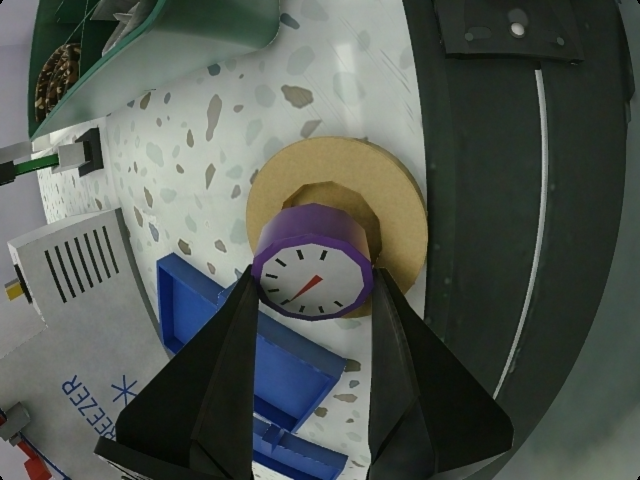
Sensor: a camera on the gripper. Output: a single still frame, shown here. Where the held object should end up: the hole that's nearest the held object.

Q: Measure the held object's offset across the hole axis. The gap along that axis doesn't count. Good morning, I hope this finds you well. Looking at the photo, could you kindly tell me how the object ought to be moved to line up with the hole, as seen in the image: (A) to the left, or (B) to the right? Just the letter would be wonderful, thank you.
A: B
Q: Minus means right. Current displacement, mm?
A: 1.3 mm
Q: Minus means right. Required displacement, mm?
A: -1.3 mm
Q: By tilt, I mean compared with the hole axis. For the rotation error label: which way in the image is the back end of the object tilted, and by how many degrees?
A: Right, 19.5°
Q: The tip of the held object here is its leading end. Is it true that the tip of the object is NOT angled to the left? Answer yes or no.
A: no
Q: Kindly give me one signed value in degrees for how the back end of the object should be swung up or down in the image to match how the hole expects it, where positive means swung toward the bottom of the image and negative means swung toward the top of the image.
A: -16.1°
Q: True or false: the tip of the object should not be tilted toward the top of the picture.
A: True
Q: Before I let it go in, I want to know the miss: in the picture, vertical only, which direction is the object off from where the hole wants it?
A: Down
